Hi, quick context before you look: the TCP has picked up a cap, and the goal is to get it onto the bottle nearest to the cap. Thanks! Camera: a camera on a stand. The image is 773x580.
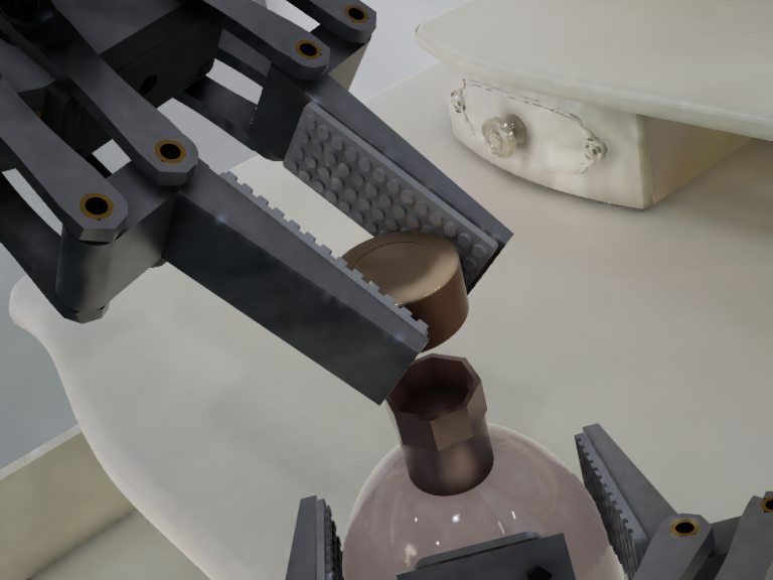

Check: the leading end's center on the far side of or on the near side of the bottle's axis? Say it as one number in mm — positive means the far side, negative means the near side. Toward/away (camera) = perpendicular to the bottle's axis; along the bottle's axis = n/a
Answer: 1.7
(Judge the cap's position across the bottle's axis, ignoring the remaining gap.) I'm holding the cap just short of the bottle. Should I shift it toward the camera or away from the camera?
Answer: I should shift it toward the camera.
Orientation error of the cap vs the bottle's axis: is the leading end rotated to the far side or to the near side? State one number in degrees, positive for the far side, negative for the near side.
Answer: -1
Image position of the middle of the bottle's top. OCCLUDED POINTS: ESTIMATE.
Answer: (430, 385)
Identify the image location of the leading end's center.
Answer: (405, 317)
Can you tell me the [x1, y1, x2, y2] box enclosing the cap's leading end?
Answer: [343, 279, 469, 359]
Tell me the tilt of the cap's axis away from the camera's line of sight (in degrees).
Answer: 54 deg
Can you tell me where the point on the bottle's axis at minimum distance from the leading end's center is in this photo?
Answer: (413, 320)
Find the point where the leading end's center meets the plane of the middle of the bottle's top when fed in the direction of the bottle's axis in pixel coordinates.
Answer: (423, 382)
